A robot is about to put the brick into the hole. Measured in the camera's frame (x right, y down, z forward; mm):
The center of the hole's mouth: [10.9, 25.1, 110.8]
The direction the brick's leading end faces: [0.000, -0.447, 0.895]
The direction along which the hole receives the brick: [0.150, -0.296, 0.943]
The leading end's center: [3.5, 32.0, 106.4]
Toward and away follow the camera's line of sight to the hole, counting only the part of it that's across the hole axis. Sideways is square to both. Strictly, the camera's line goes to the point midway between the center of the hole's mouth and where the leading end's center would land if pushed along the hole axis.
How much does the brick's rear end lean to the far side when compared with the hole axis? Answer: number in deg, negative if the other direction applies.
8

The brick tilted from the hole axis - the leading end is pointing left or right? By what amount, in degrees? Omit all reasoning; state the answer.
10° left

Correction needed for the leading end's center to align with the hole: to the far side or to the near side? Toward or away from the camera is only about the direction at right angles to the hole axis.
near side

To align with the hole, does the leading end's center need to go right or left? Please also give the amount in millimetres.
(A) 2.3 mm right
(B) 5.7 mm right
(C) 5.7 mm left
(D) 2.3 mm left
B
